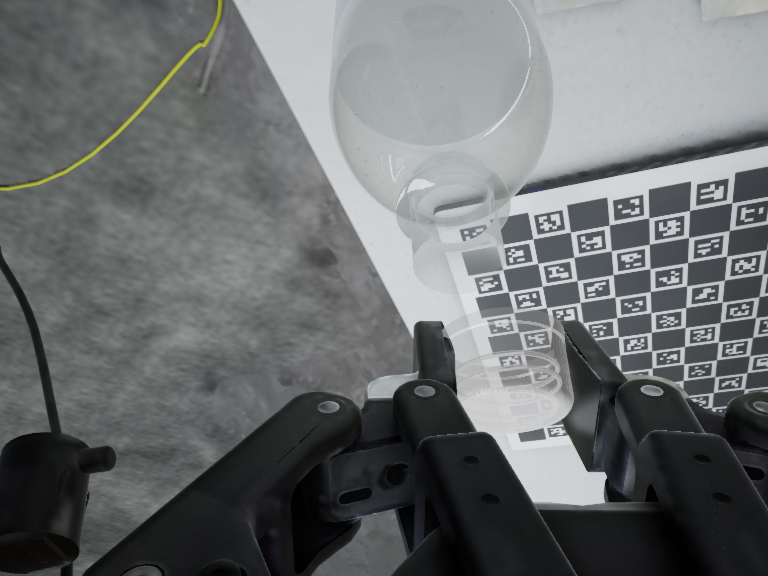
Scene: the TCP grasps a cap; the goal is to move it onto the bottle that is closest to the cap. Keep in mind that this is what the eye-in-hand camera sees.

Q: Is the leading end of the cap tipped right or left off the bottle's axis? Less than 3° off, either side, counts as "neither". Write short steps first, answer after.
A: Leading end at x=500, y=338
10 mm back along its center line: x=504, y=375
If it were straight, that would be at x=505, y=371
The difference has a component of 1.8 px left
At about 4.24 px/mm, that's 1.8 / 4.24 = 0.4 mm
Its tail end leans asin(0.4 / 10) = 2° that way, so its leading end points right
=> neither
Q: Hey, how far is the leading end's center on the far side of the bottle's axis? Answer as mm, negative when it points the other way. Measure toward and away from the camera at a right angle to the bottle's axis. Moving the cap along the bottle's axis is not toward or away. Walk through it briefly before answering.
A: Leading end at x=500, y=338, bottle at x=453, y=214
Gap along the axis ≈ 34.2 mm
Pushed straight on, it lands at x=484, y=243
Its miss has a component of 34.1 px away from the camera
Scale that way ≈ 2.66 px/mm
Offset = 34.1 / 2.66 = 12.8 mm
=> 12.8
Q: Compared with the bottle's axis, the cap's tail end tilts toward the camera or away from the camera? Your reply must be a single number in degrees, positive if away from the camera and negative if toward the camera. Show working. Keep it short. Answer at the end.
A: Leading end at x=500, y=338
10 mm back along its center line: x=504, y=375
If it were straight, that would be at x=505, y=371
The difference has a component of 4.3 px away from the camera
At about 2.41 px/mm, that's 4.3 / 2.41 = 1.8 mm
Its tail end leans asin(1.8 / 10) = 10° that way, so its leading end points toward the camera
=> 10
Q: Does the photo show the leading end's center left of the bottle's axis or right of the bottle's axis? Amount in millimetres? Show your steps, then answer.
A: Leading end at x=500, y=338, bottle at x=453, y=214
Gap along the axis ≈ 34.2 mm
Pushed straight on, it lands at x=484, y=243
Its miss has a component of 27.0 px right
Scale that way ≈ 3.65 px/mm
Offset = 27.0 / 3.65 = 7.4 mm
=> right, 7.4 mm
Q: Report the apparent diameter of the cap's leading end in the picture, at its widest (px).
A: 127 px
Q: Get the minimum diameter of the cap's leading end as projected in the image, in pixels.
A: 58 px
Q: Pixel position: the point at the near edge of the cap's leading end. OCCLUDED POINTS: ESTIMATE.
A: x=496, y=307
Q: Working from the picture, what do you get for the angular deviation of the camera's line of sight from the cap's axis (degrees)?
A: 63°
